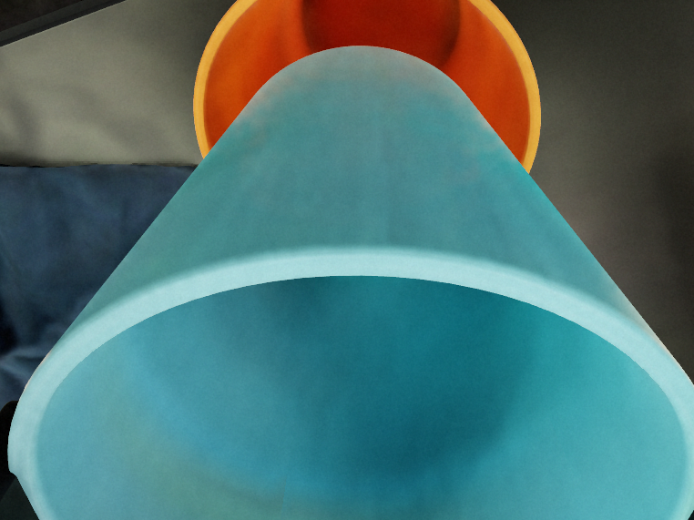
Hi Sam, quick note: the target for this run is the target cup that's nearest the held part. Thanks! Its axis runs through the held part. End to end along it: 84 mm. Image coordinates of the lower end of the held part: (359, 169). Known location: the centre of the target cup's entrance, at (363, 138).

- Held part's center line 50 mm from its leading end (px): (358, 324)
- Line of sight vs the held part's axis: 29°
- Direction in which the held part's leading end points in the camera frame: [0.02, -0.61, 0.79]
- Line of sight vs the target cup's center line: 28°
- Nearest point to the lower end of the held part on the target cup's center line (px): (361, 157)
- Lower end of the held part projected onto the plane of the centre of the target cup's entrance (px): (362, 149)
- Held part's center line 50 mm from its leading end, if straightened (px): (336, 329)
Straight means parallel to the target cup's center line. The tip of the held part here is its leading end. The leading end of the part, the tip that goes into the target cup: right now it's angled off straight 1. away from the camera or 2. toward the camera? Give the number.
1
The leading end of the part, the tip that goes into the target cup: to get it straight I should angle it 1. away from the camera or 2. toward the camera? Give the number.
2
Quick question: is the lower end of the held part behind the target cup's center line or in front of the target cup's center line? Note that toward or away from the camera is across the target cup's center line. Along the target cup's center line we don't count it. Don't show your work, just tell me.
Behind
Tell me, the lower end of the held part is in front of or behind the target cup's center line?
Behind
